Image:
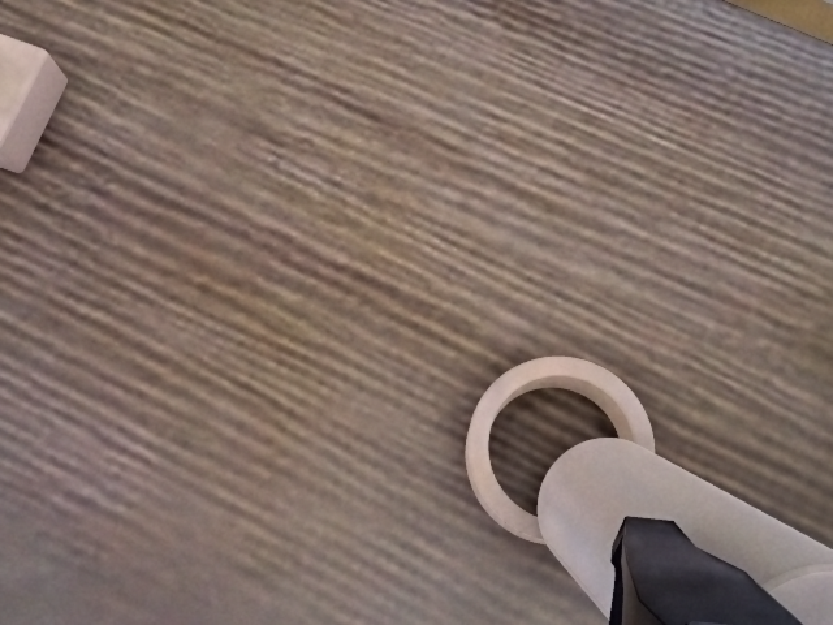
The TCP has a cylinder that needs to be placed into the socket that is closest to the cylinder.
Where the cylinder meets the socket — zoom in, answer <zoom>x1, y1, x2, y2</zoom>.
<zoom>360, 175, 810, 625</zoom>
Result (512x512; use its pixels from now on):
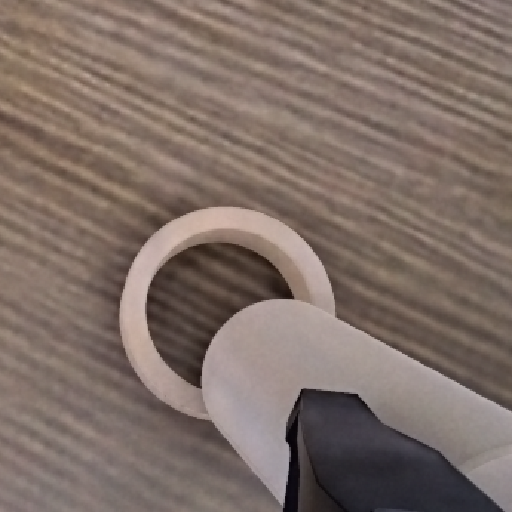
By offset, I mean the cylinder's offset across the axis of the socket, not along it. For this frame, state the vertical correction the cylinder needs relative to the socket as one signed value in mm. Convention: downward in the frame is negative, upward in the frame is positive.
+13 mm
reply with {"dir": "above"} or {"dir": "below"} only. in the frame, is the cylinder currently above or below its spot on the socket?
{"dir": "below"}
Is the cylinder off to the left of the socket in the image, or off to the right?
It's off to the right.
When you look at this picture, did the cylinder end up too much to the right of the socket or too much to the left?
right
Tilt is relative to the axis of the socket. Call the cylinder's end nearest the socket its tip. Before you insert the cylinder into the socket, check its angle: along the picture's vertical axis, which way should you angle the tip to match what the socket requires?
Down
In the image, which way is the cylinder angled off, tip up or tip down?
Tip up
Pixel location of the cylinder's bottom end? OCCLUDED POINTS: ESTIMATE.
(279,377)
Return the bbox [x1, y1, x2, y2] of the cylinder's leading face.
[200, 298, 357, 456]
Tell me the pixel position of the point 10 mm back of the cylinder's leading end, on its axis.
(296,391)
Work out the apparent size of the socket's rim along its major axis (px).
170 px
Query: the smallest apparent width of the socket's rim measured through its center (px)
162 px
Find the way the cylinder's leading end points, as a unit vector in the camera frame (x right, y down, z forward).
[-0.10, -0.04, 0.99]
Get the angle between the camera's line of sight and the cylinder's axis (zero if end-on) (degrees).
21°
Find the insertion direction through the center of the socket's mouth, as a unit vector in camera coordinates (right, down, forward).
[0.01, 0.25, 0.97]
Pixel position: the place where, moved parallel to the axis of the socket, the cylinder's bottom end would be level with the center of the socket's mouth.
(274,379)
